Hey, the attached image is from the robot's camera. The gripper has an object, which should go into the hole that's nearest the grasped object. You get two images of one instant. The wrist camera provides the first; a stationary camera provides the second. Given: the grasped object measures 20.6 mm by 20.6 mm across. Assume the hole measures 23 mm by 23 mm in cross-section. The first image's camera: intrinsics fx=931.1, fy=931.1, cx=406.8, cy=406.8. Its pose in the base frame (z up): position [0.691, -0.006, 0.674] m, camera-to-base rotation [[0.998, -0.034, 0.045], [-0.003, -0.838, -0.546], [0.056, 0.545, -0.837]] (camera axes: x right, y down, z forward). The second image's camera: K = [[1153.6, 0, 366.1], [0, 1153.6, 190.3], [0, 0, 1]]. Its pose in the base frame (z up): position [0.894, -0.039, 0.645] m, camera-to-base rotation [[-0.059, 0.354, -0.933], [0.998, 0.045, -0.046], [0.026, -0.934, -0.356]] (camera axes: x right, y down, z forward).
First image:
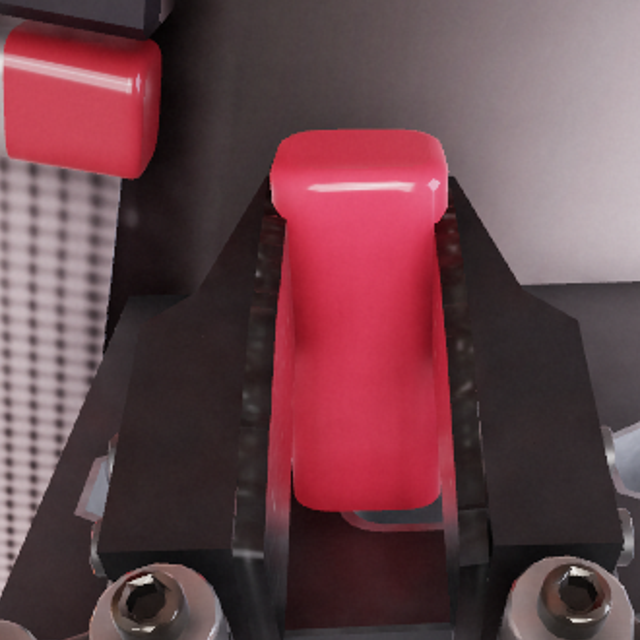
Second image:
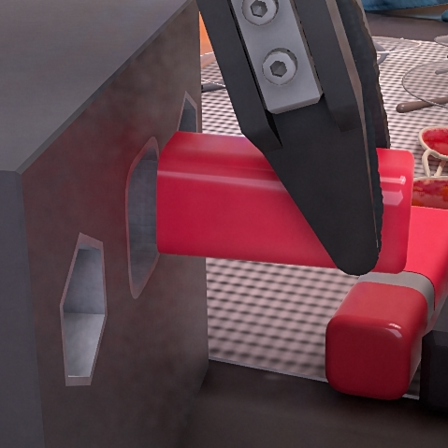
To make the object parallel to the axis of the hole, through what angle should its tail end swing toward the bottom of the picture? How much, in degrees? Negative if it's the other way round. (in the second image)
-2
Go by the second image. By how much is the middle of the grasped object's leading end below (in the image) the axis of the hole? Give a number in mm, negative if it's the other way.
-4.9
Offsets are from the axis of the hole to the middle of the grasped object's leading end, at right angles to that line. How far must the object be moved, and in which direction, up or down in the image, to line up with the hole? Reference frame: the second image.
4.9 mm down
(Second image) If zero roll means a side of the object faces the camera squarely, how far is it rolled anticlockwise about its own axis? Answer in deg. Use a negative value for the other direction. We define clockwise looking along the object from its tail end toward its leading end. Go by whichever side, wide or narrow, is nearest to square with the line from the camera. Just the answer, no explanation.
20
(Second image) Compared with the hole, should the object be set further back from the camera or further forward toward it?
Further forward
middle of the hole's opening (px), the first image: x=425, y=472
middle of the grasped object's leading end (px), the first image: x=367, y=467
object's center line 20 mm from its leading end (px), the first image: x=364, y=343
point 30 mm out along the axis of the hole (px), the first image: x=427, y=288
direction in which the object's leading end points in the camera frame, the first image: [0.00, 0.86, 0.51]
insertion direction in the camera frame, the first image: [0.00, 0.84, 0.55]
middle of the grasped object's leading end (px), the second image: x=169, y=191
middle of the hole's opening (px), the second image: x=144, y=216
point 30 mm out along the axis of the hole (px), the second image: x=307, y=223
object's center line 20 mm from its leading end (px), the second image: x=273, y=200
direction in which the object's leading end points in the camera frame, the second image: [-1.00, -0.09, 0.04]
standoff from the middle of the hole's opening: 2.7 mm
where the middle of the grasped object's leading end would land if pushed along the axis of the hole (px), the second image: x=155, y=190
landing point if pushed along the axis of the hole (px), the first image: x=368, y=482
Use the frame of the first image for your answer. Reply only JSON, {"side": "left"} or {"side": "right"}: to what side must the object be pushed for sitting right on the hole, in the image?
{"side": "right"}
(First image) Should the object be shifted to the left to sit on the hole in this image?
No
